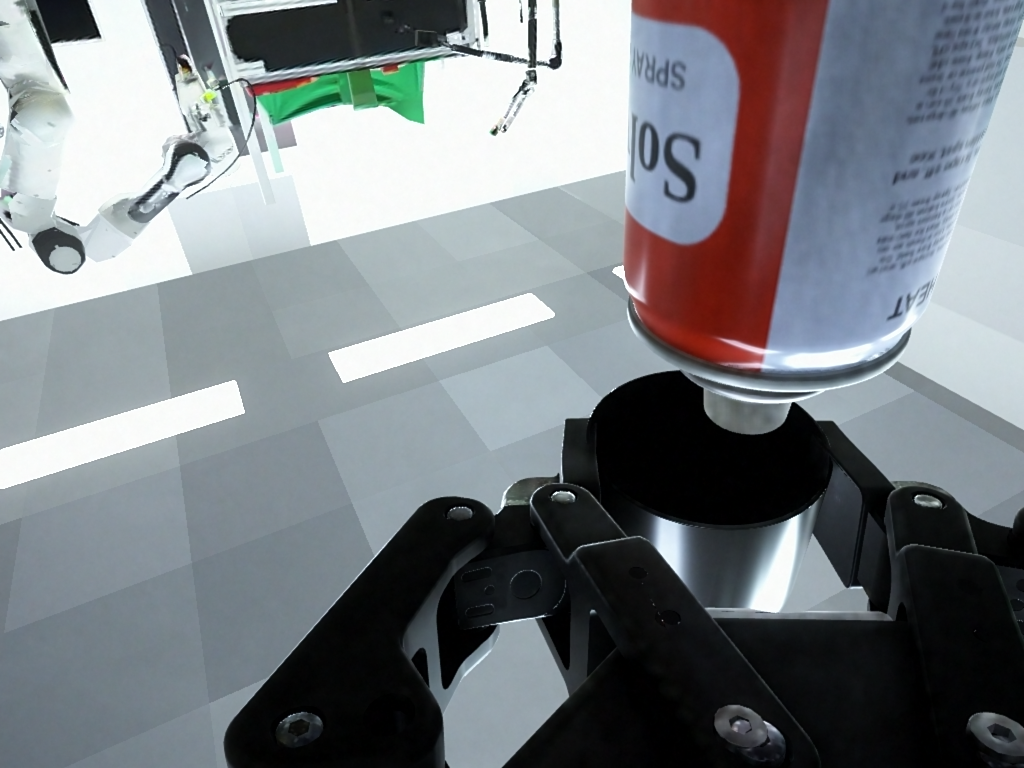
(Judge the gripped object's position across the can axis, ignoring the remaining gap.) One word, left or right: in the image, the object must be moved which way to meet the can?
right
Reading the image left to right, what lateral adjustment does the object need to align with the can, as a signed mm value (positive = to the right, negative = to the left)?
+7.2 mm
